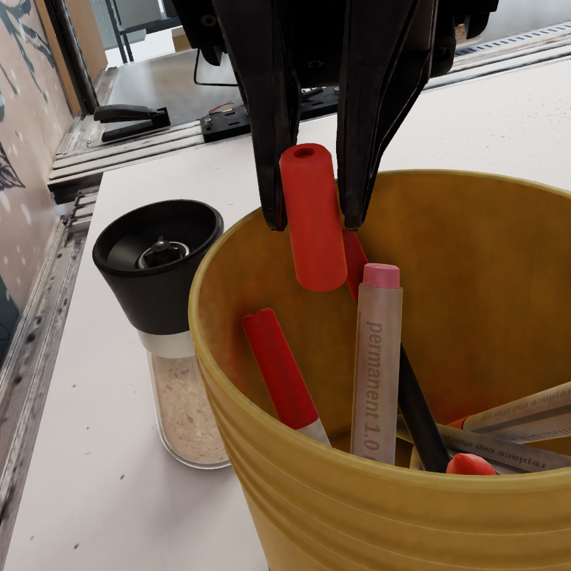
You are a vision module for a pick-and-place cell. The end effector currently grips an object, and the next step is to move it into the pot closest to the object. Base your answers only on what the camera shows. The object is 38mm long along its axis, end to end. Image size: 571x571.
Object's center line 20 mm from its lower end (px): (312, 215)
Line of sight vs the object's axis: 50 deg
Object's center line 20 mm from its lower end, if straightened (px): (312, 213)
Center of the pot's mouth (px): (404, 270)
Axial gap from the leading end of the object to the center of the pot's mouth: 2.2 mm
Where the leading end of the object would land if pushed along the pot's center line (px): (322, 281)
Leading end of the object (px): (321, 275)
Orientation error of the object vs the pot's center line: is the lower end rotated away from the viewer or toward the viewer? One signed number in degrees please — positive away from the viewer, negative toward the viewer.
+3
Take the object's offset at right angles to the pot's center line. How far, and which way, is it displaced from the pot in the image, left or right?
21.3 mm left
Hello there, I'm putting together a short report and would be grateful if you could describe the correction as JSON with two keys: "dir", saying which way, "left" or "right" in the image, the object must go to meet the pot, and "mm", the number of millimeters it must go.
{"dir": "right", "mm": 21.3}
